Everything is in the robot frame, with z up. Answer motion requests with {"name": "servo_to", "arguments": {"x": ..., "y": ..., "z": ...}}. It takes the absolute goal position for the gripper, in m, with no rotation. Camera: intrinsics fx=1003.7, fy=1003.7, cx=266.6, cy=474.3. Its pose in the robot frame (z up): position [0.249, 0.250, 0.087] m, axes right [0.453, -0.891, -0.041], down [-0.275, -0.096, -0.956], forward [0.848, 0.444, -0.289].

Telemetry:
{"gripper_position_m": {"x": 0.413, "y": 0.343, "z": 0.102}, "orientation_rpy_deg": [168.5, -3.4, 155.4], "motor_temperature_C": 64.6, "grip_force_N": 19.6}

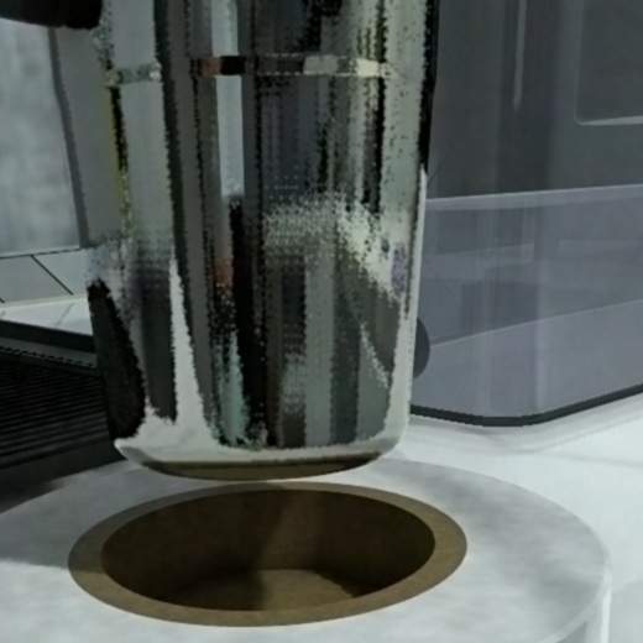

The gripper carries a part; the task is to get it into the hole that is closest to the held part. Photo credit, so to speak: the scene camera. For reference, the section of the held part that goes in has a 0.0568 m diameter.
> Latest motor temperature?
64.6 C

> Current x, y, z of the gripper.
{"x": 0.413, "y": 0.343, "z": 0.102}
